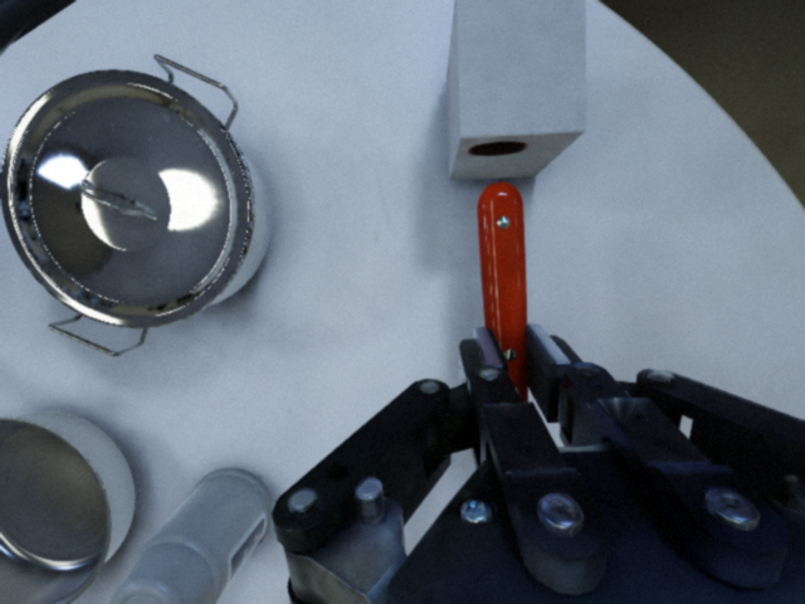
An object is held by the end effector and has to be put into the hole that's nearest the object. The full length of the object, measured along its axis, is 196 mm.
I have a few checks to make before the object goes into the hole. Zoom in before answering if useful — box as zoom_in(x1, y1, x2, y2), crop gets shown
zoom_in(380, 90, 650, 360)
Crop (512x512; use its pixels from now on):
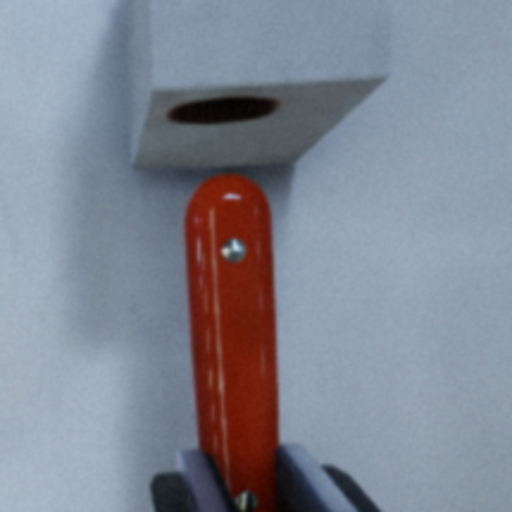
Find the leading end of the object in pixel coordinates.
[224, 174]
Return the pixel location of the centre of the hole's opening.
[222, 111]
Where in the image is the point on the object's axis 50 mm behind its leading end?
[236, 416]
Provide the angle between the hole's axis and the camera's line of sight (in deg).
73°
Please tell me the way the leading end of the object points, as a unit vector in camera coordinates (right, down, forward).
[-0.05, -1.00, -0.01]
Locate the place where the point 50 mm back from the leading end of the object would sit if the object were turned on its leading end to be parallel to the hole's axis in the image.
[229, 416]
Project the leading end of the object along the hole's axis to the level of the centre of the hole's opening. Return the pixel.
[222, 115]
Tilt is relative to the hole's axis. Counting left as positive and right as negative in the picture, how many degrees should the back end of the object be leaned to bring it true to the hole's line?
2°
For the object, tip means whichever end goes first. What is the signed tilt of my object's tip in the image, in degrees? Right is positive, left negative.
-2°
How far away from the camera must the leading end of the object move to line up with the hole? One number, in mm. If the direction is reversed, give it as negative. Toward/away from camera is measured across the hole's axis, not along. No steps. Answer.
-3.0
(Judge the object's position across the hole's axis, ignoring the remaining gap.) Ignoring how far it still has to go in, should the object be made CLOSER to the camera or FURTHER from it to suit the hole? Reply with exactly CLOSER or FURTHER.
CLOSER
